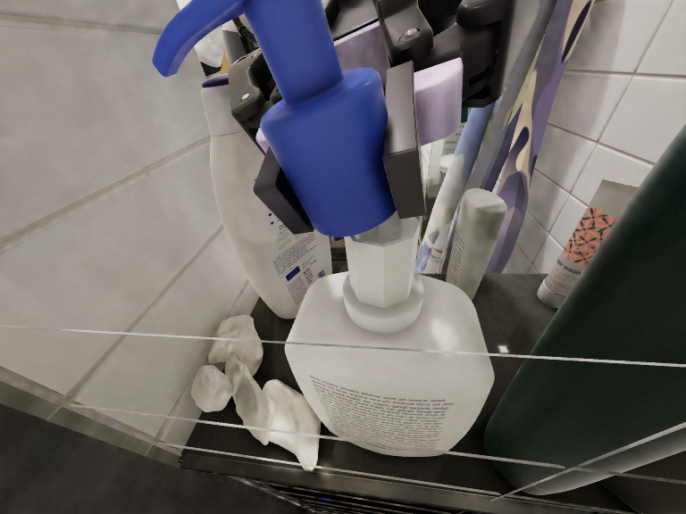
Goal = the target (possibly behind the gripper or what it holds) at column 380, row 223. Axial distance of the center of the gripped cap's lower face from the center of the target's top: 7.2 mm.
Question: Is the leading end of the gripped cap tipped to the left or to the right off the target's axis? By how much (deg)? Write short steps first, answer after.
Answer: Leading end at (355, 204)
30 mm back along its center line: (316, 98)
If it were straight, that would be at (345, 88)
The difference has a component of 27.4 px to the left
At about 4.26 px/mm, that's 27.4 / 4.26 = 6.4 mm
Its top leans asin(6.4 / 30) = 12° that way, so its leading end points to the right
Answer: Right, 12°

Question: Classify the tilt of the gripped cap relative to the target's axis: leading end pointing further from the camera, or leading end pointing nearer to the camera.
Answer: Further

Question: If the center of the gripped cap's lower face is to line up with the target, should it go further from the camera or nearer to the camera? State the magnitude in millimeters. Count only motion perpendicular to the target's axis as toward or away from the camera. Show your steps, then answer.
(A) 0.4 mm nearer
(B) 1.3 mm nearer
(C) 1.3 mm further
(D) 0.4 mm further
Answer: Leading end at (355, 204), target at (380, 223)
Gap along the axis ≈ 7.2 mm
Pushed straight on, it lands at (356, 223)
Its miss has a component of 2.0 px further from the camera
Scale that way ≈ 1.59 px/mm
Offset = 2.0 / 1.59 = 1.3 mm
Answer: B

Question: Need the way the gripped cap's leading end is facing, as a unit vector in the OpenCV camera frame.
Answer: [0.33, 0.65, 0.68]

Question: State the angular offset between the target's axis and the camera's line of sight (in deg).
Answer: 58°
